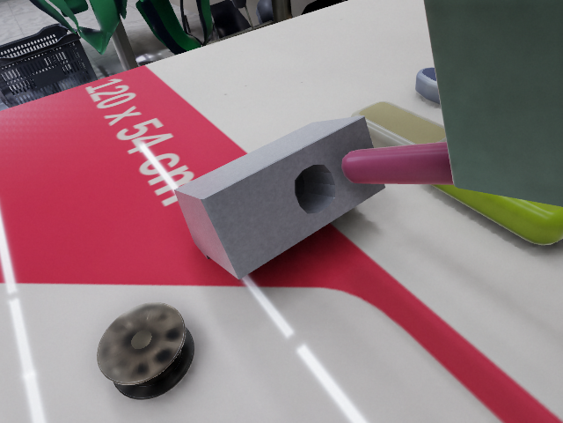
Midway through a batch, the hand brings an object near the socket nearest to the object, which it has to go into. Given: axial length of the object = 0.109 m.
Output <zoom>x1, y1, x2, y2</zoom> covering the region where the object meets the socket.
<zoom>240, 10, 450, 220</zoom>
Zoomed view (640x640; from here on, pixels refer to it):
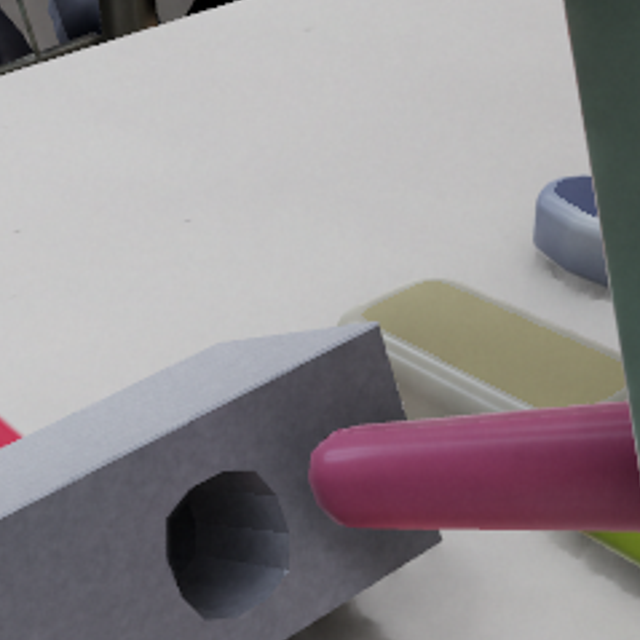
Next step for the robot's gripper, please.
Tilt the object's tail end 3.7° down in the image and 4.0° closer to the camera, pivoting on its leading end. Move the object 8.0 mm down in the image and 7.4 mm closer to the camera. Then push it straight in.
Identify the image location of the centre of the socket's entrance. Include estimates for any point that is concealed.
[229, 545]
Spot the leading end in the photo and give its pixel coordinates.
[325, 478]
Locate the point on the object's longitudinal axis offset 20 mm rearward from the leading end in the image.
[475, 471]
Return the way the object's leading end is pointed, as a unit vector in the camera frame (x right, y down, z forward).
[-0.54, -0.07, 0.84]
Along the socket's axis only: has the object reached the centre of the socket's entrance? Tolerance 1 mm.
No
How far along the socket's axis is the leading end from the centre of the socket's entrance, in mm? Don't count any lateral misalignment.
5.7 mm
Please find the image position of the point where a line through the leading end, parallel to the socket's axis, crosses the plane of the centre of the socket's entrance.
[292, 476]
